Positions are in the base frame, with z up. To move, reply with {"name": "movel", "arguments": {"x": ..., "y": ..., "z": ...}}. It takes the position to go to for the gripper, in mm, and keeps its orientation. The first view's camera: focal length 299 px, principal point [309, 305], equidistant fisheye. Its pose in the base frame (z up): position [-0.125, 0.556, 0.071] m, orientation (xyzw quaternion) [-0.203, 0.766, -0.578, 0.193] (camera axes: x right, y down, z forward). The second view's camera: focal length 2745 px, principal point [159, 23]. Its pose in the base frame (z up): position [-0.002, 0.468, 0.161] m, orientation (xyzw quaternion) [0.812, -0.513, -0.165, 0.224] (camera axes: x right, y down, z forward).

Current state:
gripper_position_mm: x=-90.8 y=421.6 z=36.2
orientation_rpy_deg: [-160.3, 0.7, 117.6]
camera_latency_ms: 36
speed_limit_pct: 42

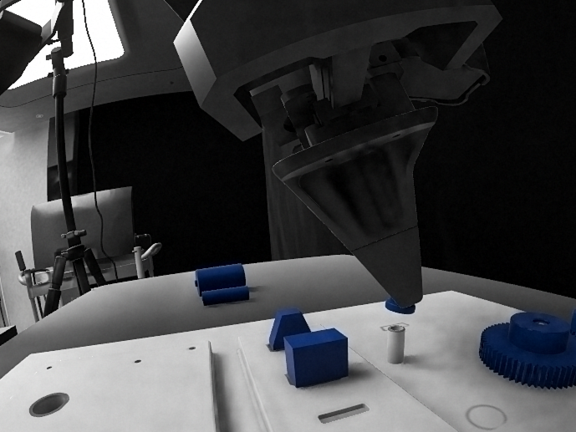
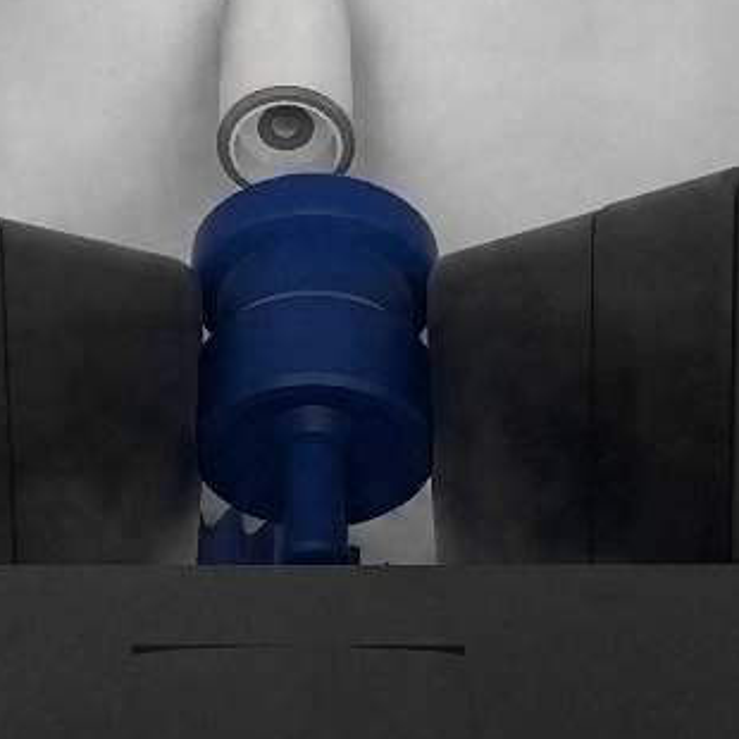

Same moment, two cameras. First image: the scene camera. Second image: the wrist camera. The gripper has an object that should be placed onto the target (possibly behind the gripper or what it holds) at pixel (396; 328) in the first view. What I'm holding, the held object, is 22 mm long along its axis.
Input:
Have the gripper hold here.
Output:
{"name": "movel", "arguments": {"x": -90.8, "y": 421.6, "z": 36.2}}
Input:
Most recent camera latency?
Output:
36 ms
